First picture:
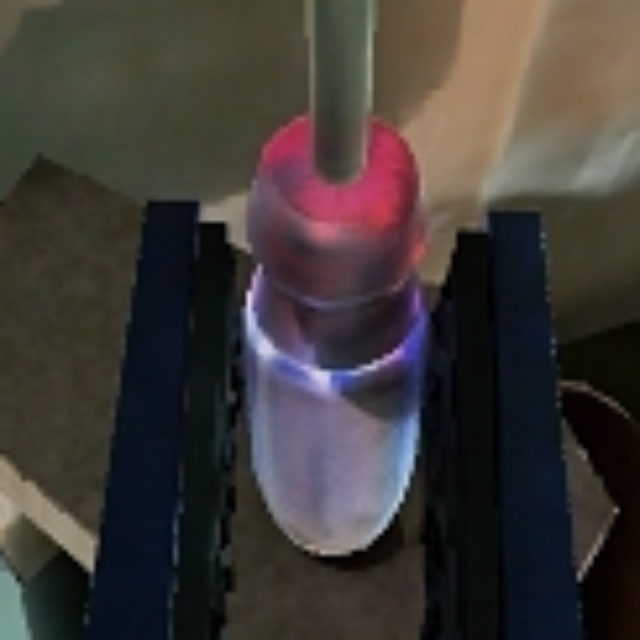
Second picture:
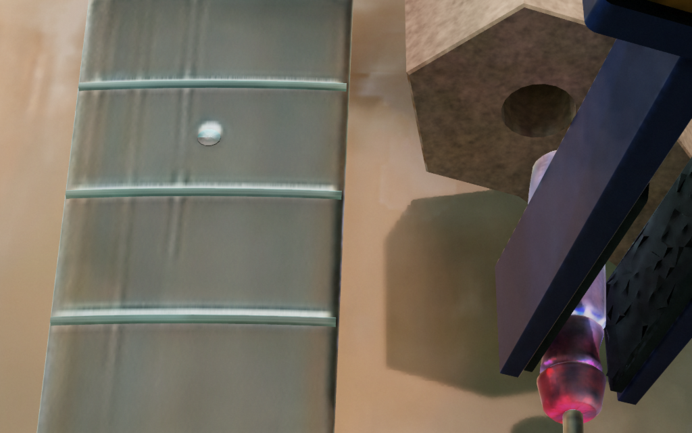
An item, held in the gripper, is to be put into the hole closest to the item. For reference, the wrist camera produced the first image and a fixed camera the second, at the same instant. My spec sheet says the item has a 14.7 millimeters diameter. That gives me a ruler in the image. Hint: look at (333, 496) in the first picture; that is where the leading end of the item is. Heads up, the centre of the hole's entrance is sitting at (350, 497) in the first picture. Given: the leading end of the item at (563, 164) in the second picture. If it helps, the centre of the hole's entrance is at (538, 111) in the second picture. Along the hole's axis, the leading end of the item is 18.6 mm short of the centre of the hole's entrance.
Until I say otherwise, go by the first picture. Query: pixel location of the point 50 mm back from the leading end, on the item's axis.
(337, 221)
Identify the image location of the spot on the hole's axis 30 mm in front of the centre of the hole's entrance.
(362, 417)
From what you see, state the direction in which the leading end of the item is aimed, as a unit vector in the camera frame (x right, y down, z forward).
[-0.03, 0.58, 0.81]
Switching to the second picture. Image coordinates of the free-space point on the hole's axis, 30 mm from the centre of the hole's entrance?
(547, 217)
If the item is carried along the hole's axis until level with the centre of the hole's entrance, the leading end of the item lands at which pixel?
(557, 99)
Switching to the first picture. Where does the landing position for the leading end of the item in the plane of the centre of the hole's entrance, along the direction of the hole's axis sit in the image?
(328, 538)
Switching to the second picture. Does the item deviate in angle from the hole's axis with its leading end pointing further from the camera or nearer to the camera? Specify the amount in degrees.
nearer, 8 degrees
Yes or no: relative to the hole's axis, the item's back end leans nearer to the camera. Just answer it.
no
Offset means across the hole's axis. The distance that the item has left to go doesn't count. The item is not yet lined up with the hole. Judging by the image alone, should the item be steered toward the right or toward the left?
Toward the left
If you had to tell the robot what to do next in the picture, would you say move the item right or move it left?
I'd say move it left.
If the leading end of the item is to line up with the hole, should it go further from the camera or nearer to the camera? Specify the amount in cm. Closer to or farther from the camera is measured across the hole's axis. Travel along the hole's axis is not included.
further, 0.29 cm
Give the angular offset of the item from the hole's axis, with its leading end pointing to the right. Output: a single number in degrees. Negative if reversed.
+2
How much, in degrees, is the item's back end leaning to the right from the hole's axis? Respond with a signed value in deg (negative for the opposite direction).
-2
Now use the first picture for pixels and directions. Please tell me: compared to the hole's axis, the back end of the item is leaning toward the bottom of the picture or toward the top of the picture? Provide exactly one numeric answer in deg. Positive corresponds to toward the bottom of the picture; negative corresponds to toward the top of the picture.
-8
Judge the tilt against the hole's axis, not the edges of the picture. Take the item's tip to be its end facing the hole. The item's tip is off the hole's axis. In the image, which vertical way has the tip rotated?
Down
